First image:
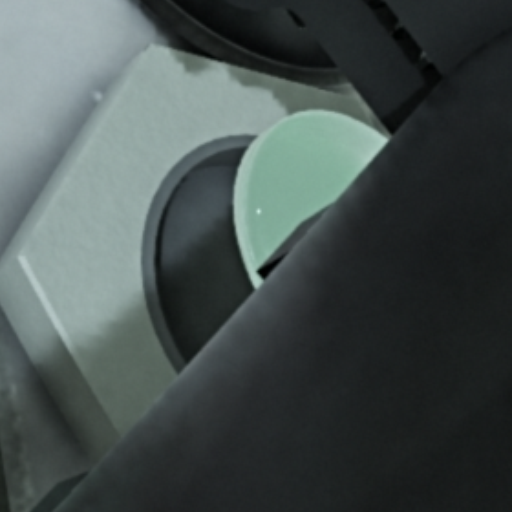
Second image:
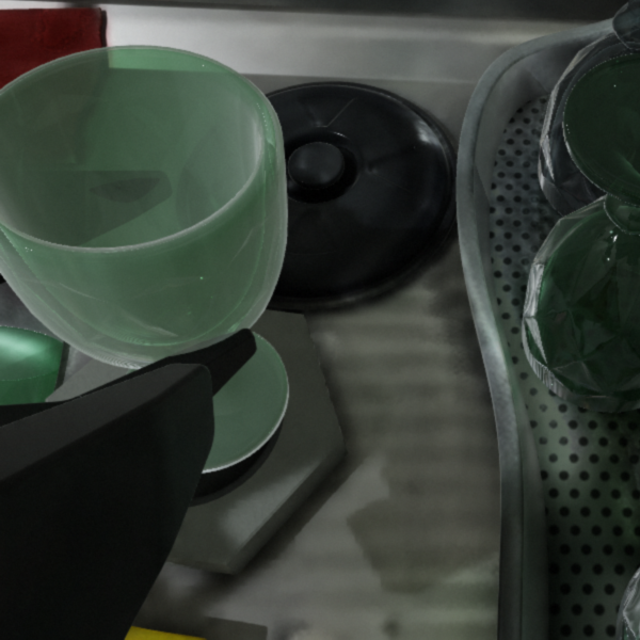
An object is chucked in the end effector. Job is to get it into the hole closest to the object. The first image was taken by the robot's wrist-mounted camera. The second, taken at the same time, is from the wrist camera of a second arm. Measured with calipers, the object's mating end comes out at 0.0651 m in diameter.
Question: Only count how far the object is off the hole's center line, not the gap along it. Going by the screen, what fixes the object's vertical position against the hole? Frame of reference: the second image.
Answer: Bring it lower

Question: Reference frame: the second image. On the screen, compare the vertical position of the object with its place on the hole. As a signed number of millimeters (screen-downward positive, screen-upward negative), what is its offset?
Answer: -3.9 mm

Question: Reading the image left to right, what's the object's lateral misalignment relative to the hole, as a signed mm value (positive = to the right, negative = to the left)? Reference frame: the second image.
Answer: +8.2 mm

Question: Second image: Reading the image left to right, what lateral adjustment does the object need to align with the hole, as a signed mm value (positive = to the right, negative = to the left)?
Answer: -8.2 mm

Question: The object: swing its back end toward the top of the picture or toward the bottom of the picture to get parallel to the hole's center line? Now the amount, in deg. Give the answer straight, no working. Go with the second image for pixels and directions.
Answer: Down, 4.5°

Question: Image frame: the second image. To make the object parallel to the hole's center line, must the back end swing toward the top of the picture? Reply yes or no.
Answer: No

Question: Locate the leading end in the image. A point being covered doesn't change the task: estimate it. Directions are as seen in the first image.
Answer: (352, 251)

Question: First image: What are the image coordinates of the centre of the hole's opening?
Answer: (290, 287)

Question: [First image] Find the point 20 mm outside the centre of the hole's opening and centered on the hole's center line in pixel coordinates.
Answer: (347, 260)

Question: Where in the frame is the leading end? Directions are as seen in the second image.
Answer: (206, 397)

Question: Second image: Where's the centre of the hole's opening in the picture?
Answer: (193, 418)

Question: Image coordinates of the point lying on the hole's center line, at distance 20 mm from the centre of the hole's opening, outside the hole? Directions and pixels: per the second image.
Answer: (179, 400)

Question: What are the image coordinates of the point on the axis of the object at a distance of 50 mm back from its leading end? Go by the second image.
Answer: (185, 334)

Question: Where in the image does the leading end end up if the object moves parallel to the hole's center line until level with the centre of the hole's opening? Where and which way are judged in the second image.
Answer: (215, 410)

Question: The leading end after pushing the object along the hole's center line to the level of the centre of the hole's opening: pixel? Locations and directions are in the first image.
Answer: (314, 269)
